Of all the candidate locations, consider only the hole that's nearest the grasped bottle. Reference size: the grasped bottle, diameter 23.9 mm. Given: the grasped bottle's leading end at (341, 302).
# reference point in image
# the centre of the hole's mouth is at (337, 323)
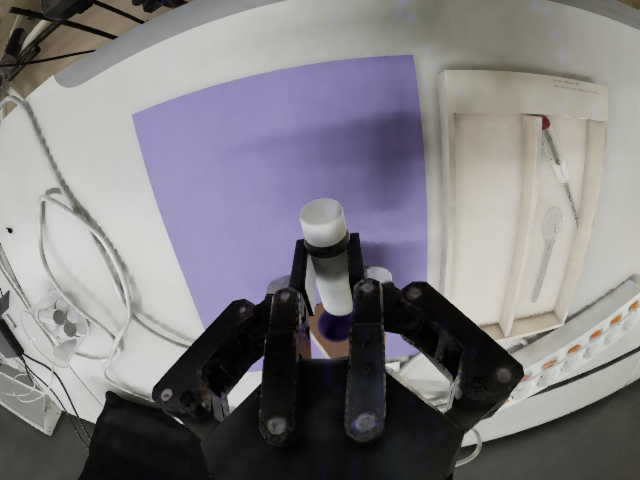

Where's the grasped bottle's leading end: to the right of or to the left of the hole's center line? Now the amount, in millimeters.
6.1 mm right
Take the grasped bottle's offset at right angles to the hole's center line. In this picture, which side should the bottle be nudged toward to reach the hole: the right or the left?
It should be nudged toward the left.
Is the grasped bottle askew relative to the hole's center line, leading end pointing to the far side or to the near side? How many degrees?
5.9° to the near side
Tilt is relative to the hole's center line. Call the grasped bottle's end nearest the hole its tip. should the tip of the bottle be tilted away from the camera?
yes
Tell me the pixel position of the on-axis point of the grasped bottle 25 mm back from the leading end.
(336, 279)
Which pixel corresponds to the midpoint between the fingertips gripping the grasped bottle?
(330, 249)
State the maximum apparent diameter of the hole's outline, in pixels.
37
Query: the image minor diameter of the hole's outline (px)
33
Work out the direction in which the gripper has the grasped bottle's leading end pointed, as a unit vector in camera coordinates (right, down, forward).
[0.18, 0.70, 0.69]
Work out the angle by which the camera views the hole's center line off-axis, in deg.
24.3
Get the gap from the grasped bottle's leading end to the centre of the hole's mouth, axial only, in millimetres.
30.6
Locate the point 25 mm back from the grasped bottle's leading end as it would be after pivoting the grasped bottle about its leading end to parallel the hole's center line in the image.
(336, 282)
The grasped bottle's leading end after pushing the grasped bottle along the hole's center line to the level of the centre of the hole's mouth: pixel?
(345, 320)
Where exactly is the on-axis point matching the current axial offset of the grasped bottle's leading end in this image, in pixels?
(332, 305)
